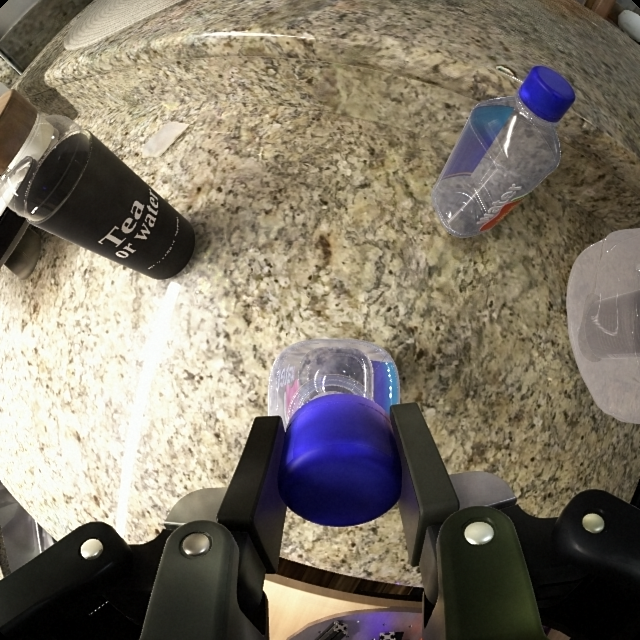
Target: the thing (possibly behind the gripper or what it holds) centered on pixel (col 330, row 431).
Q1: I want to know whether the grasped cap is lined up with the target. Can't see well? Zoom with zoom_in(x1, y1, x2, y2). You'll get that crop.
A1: zoom_in(210, 320, 410, 520)
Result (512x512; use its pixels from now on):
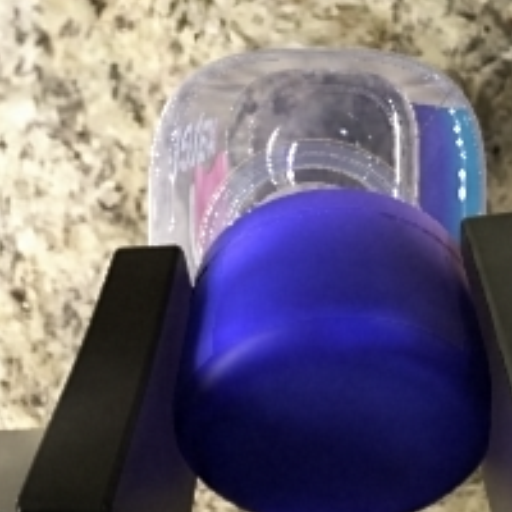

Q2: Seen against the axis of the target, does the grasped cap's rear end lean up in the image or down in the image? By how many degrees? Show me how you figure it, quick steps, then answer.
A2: Leading end at (333, 305)
20 mm back along its center line: (337, 438)
If it were straight, that would be at (331, 365)
The difference has a component of 79.0 px down in the image
At about 10.11 px/mm, that's 79.0 / 10.11 = 7.8 mm
Its rear end leans asin(7.8 / 20) = 23° that way, so its leading end points up in the image
Answer: Down, 23 deg

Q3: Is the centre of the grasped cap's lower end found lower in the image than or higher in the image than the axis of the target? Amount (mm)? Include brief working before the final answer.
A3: Leading end at (333, 305), target at (309, 284)
Gap along the axis ≈ 8.5 mm
Pushed straight on, it lands at (333, 286)
Its miss has a component of 2.2 px down in the image
Scale that way ≈ 7.88 px/mm
Offset = 2.2 / 7.88 = 0.3 mm
Answer: Lower, 0.3 mm

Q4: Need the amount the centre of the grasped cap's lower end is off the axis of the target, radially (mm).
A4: 2.9 mm
